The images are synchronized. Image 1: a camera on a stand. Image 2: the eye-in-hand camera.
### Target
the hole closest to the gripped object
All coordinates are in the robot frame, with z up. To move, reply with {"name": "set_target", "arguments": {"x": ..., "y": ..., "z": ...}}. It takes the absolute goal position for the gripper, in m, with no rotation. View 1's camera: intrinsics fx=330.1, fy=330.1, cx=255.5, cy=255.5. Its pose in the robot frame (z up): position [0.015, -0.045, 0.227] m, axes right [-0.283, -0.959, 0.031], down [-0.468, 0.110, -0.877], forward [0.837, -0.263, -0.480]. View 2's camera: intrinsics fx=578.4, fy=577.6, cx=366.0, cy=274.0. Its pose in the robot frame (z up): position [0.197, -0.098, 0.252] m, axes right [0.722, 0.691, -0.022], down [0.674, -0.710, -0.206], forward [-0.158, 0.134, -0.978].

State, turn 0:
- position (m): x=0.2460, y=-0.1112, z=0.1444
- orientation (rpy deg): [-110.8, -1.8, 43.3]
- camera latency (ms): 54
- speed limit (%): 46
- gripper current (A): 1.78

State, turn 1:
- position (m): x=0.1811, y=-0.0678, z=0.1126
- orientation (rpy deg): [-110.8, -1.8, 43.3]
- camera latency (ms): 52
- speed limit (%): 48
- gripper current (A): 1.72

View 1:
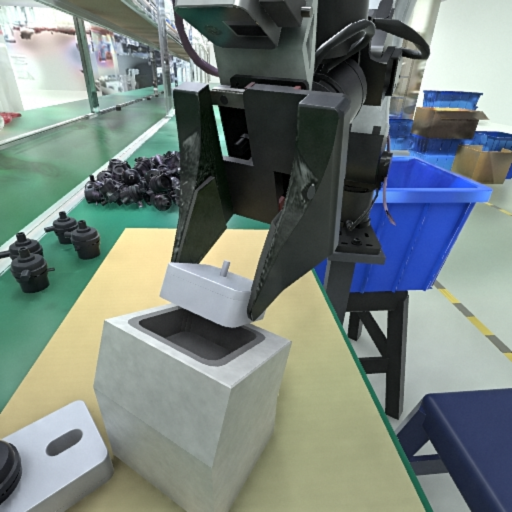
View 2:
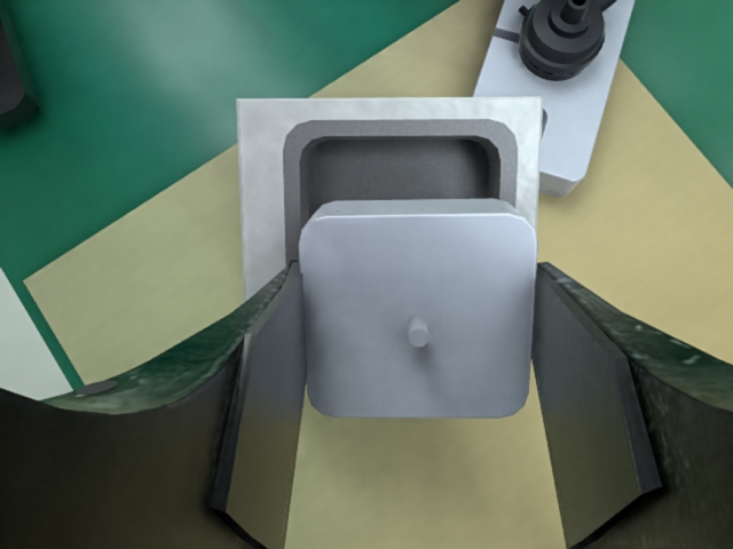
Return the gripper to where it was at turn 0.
{"name": "set_target", "arguments": {"x": 0.2460, "y": -0.1112, "z": 0.1444}}
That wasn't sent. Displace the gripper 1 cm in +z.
{"name": "set_target", "arguments": {"x": 0.1811, "y": -0.0678, "z": 0.1226}}
